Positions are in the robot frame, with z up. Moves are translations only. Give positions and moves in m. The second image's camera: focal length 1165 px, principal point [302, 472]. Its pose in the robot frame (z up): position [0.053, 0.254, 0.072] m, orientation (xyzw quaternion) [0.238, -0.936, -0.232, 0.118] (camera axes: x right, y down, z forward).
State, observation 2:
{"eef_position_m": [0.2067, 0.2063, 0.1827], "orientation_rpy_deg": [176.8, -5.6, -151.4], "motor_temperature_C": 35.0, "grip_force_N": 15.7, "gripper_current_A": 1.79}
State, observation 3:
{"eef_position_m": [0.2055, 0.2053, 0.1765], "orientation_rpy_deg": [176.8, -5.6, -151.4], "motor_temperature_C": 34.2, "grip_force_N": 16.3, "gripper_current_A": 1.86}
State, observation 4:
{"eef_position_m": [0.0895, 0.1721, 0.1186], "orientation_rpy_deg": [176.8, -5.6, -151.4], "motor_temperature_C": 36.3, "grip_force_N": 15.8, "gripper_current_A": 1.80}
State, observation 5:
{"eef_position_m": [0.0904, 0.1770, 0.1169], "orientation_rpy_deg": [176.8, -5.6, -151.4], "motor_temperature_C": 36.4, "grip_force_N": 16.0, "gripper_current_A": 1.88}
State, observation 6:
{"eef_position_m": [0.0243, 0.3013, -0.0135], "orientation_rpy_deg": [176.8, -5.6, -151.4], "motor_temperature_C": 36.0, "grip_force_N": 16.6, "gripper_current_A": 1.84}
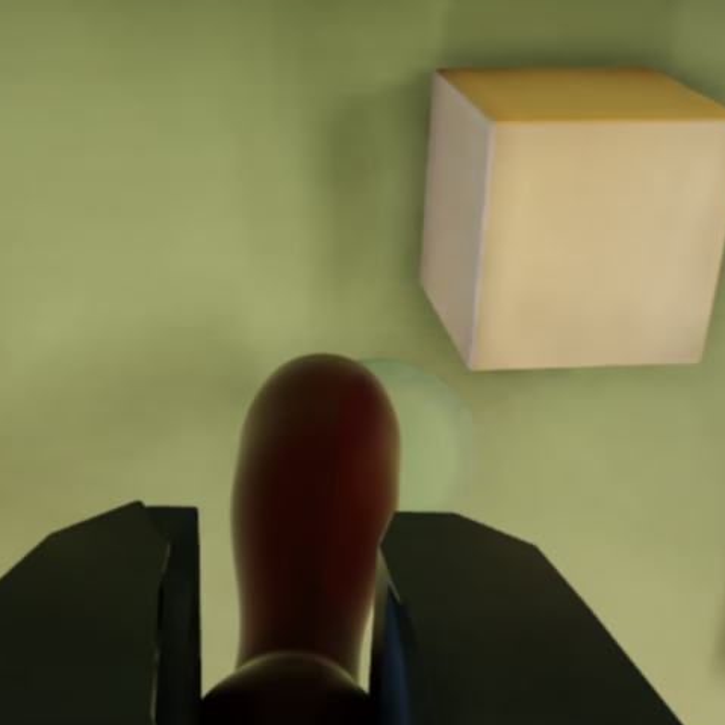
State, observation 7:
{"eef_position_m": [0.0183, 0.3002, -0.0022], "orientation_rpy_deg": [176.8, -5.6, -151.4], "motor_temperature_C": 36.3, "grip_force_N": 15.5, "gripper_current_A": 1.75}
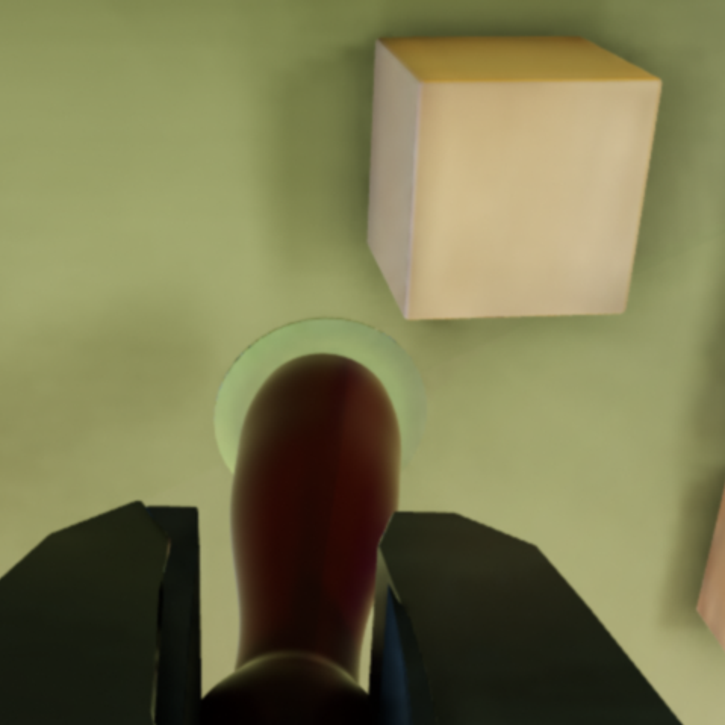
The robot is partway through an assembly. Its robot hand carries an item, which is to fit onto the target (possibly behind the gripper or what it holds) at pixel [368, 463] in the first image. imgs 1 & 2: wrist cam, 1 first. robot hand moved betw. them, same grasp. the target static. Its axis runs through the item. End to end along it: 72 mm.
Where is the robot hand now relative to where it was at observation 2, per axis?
[-0.1884, 0.0939, -0.1849]
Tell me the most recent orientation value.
[176.8, -5.6, -151.4]
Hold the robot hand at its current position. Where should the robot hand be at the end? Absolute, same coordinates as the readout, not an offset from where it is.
[0.0183, 0.3002, -0.0022]
